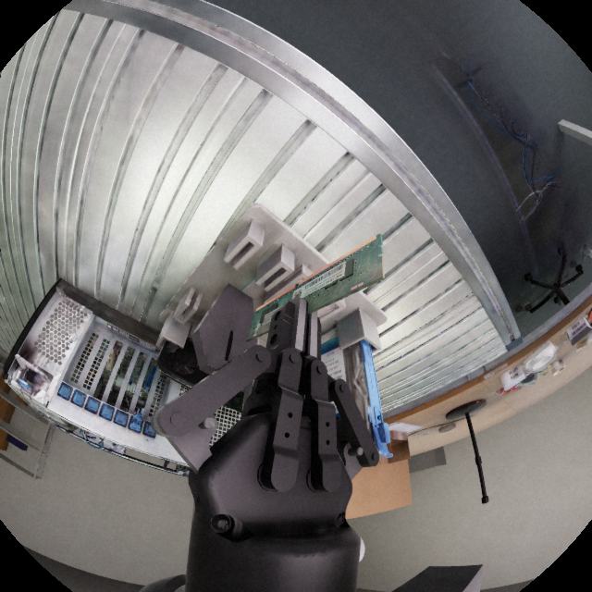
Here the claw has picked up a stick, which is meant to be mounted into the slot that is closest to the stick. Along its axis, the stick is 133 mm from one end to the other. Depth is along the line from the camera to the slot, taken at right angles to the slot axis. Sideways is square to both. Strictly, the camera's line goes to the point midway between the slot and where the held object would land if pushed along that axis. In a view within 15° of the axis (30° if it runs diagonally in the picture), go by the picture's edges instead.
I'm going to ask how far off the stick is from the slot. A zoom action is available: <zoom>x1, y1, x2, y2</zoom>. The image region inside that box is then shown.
<zoom>200, 210, 360, 370</zoom>
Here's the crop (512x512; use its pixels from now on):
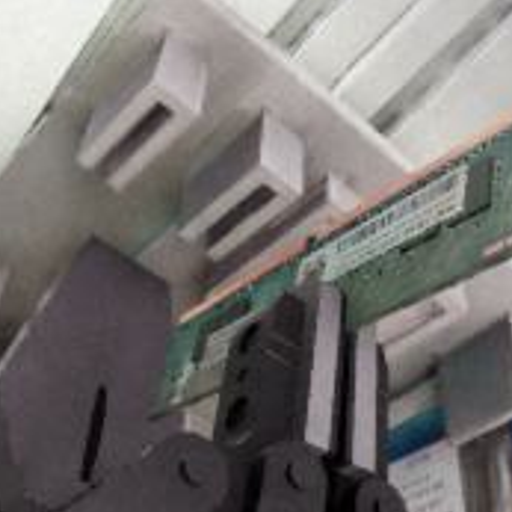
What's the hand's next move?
Swing the stick's rear end 4° toward the top of the picture and 15° further from the camera, pivoting on its leading end. Move the stick 3 mm toward the bottom of the picture and 10 mm nearer to the camera. Then guide it straight in.
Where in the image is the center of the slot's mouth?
(95, 432)
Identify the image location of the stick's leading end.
(164, 369)
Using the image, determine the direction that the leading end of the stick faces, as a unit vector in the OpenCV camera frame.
[-0.61, 0.34, 0.71]
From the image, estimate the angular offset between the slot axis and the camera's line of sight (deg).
41°
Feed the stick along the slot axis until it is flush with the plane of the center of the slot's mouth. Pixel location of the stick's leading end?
(111, 407)
